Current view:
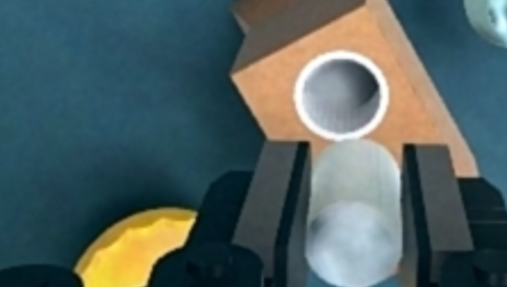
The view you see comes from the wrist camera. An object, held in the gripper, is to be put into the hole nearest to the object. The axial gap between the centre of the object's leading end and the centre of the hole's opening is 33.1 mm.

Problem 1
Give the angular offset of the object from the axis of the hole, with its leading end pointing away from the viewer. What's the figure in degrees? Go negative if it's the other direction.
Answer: -6
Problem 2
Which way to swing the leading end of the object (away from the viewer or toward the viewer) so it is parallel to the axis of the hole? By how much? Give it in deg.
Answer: 6° away
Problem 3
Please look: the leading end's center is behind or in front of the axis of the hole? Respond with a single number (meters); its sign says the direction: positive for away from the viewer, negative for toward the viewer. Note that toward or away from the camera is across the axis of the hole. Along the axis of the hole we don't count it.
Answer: 0.0016
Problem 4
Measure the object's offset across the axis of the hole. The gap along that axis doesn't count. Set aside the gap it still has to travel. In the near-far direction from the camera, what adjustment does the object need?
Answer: Move it nearer the camera.
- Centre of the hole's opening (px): (341, 96)
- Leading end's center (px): (355, 174)
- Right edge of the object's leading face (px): (400, 177)
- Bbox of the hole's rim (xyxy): [302, 58, 380, 133]
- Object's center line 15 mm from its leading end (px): (354, 225)
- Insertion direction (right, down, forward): [0.00, -0.20, 0.98]
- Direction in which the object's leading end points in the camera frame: [0.00, -0.30, 0.95]
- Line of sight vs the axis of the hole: 20°
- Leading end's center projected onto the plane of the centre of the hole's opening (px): (357, 105)
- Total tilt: 6°
